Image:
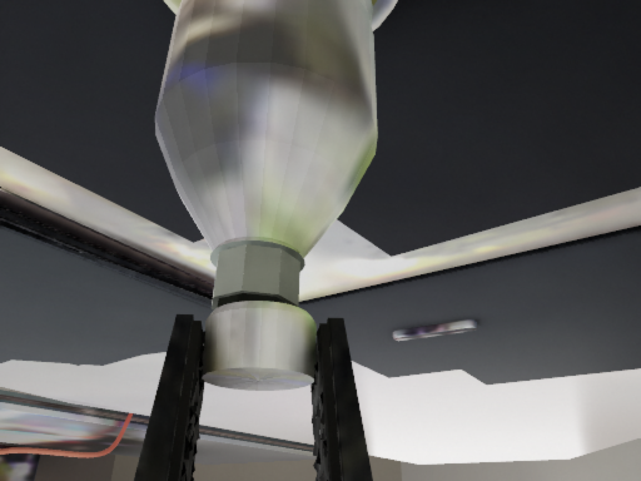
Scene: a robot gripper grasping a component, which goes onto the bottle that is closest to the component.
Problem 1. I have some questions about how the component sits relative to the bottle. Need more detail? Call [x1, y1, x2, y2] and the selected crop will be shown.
[170, 240, 340, 410]
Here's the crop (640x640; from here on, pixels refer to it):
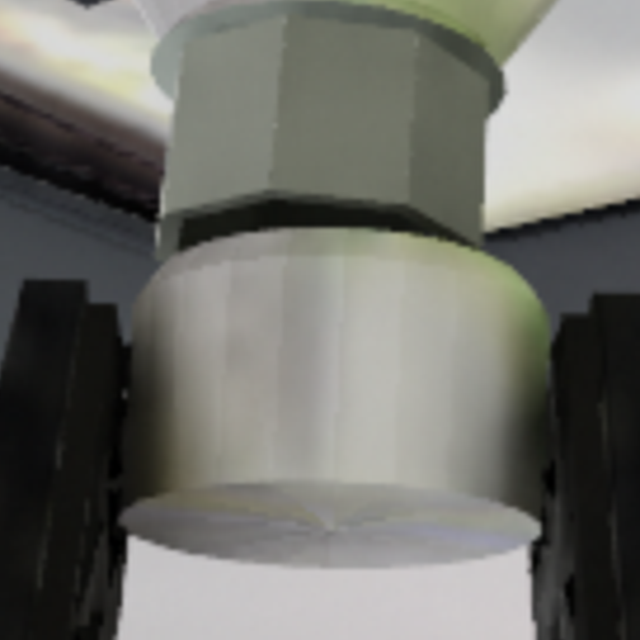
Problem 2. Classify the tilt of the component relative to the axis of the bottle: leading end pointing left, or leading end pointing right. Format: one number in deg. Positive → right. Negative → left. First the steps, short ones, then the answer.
Leading end at (344, 291)
10 mm back along its center line: (336, 433)
If it were straight, that would be at (334, 432)
The difference has a component of 2.9 px right
At about 14.78 px/mm, that's 2.9 / 14.78 = 0.2 mm
Its tail end leans asin(0.2 / 10) = 1° that way, so its leading end points left
Answer: -1
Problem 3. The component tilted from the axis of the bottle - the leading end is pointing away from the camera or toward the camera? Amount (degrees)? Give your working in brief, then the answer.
If it were straight, the component would be seen about 71° from end-on
It's seen about 72° from end-on
Its tail end leans 72 - 71 = 1° away from the camera, so its leading end points toward the camera
Answer: Toward, 1°
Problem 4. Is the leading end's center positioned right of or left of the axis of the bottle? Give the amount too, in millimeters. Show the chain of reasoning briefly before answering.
Leading end at (344, 291), bottle at (317, 253)
Gap along the axis ≈ 2.1 mm
Pushed straight on, it lands at (346, 262)
Its miss has a component of 29.7 px right
Scale that way ≈ 14.29 px/mm
Offset = 29.7 / 14.29 = 2.1 mm
Answer: Right, 2.1 mm
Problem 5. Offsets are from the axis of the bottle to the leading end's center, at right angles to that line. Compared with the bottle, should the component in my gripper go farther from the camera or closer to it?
It should go closer to the camera.
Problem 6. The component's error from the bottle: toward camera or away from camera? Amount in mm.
Away from camera, 1.5 mm.
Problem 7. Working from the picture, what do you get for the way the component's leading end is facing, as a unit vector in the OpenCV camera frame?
[0.00, -0.90, 0.44]
